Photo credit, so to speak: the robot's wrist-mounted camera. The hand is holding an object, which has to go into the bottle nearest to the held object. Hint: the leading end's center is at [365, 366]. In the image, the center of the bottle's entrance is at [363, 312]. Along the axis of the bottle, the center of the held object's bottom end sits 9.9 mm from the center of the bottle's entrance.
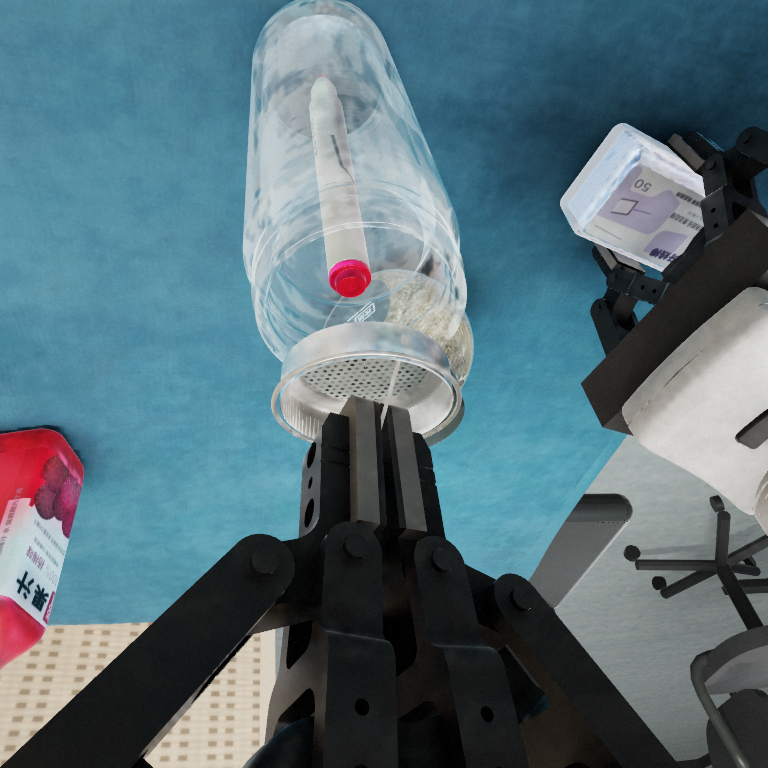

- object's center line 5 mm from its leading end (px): [366, 381]
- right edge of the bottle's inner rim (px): [458, 297]
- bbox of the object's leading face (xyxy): [286, 317, 443, 406]
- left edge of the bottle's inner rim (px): [267, 328]
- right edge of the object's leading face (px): [443, 360]
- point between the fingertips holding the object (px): [366, 443]
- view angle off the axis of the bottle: 39°
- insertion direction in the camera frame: [-0.13, -0.71, 0.69]
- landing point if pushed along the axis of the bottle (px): [361, 343]
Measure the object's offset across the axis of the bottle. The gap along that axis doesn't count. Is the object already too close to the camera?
No
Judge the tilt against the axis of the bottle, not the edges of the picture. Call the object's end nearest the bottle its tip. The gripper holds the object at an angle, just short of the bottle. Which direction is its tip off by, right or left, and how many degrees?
Right, 6 degrees
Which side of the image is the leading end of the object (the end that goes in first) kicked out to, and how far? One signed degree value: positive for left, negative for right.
-6°
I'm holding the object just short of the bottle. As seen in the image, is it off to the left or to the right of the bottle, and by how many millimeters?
To the left, 1.8 mm
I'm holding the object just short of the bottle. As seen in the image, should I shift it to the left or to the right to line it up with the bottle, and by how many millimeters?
To the right, 1.8 mm
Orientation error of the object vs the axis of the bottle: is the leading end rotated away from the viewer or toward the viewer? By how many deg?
11° toward
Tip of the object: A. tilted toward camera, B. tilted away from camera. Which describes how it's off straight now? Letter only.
A
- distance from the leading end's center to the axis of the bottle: 11.3 mm
